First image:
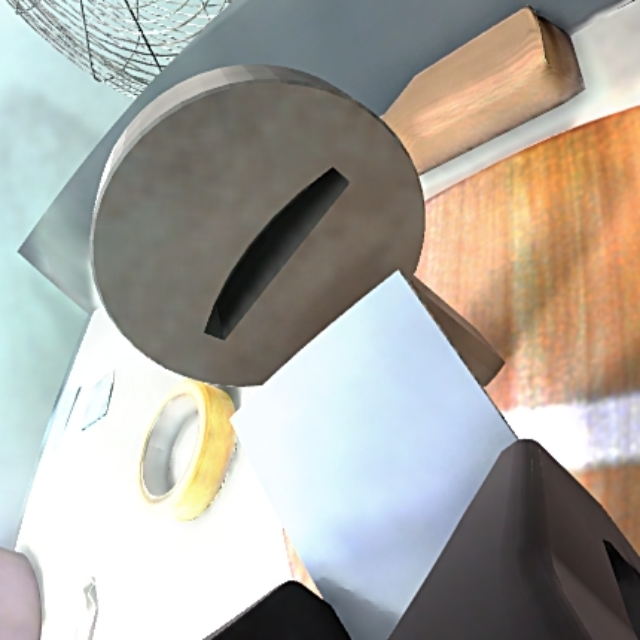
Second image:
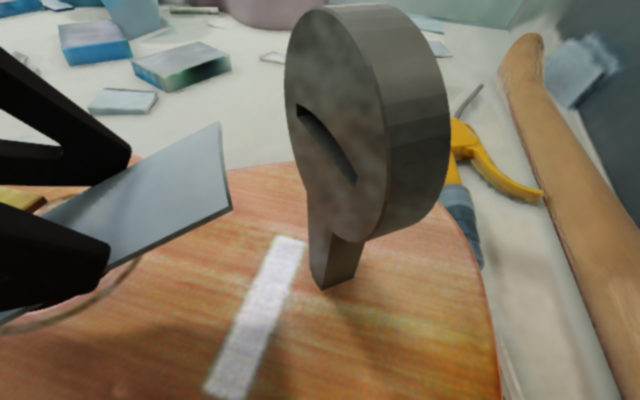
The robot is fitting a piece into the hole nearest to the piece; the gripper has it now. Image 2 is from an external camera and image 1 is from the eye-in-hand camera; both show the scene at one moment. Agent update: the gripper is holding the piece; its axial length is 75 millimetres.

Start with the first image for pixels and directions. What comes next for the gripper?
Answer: Tilt the piece's rear end 6 degrees left and 26 degrees closer to the camera, pivoting on its leading end. Then guide it straight in.
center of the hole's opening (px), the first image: [266, 255]
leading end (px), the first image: [306, 352]
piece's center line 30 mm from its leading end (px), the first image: [424, 548]
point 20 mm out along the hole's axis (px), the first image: [294, 320]
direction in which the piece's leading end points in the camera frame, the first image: [-0.49, -0.71, 0.51]
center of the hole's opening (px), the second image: [322, 136]
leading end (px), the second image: [223, 157]
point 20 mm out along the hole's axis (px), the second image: [251, 151]
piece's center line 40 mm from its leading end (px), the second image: [89, 227]
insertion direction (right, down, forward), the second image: [0.91, -0.26, 0.34]
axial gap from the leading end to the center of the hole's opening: 26.9 mm
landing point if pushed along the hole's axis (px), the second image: [321, 136]
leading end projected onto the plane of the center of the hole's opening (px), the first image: [266, 258]

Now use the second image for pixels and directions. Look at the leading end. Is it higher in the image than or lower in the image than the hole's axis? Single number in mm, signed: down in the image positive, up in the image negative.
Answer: 0.0

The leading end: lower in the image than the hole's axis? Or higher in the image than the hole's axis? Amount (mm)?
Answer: 0.0 mm
